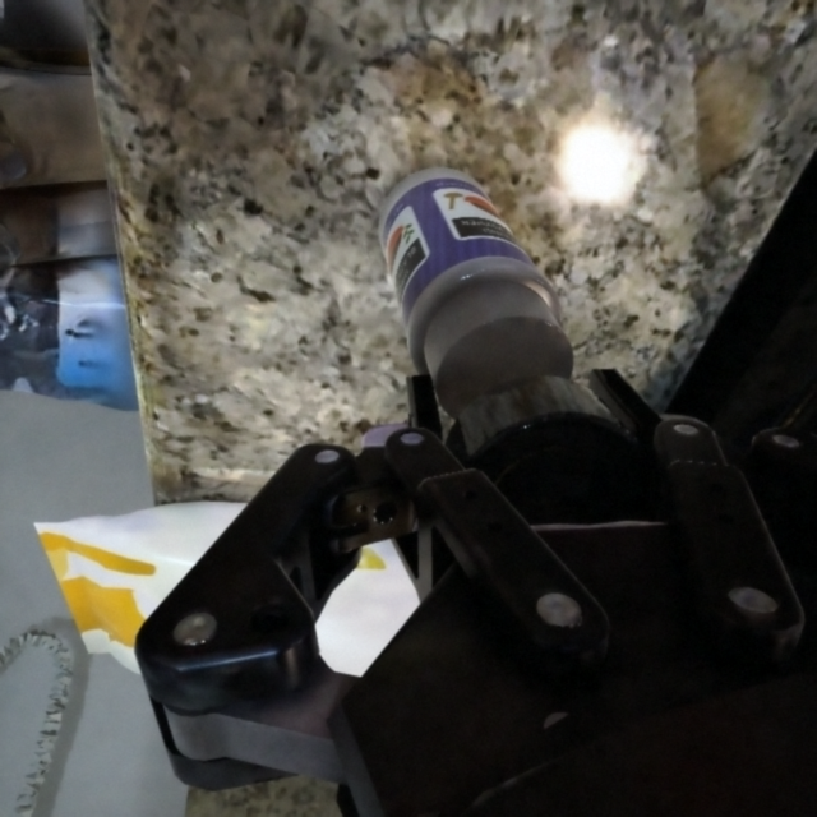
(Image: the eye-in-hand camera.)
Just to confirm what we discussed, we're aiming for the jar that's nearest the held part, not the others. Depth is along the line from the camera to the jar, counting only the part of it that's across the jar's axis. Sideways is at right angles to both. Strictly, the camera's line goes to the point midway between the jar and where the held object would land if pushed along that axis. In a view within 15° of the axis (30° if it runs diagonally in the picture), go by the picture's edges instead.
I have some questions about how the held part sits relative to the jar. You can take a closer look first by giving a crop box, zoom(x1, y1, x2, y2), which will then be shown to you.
zoom(330, 260, 690, 620)
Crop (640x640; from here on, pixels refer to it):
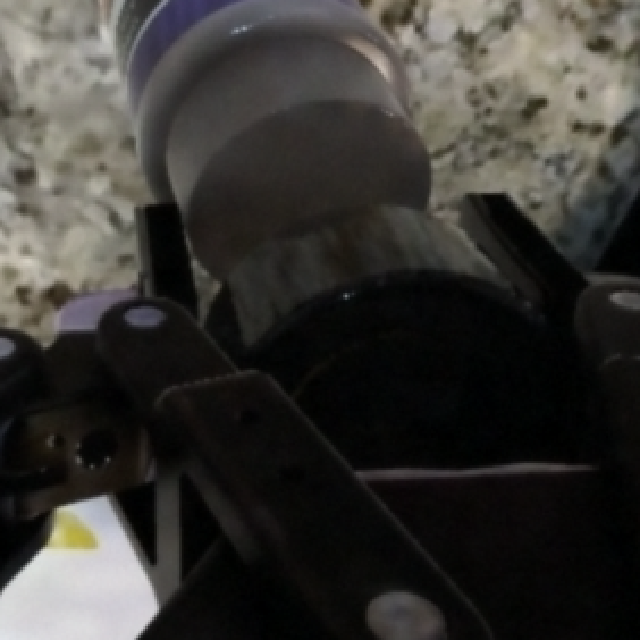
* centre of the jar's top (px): (310, 208)
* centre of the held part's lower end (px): (356, 353)
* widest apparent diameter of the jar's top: 254 px
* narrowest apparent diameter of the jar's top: 189 px
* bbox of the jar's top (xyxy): [187, 98, 433, 303]
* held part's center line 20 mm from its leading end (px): (395, 433)
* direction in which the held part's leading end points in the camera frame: [-0.05, -0.41, 0.91]
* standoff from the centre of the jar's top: 24.3 mm
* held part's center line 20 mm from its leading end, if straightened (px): (405, 464)

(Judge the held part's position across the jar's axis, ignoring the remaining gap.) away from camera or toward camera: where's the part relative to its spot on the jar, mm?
away from camera, 6.9 mm

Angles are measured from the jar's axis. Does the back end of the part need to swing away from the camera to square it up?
Yes
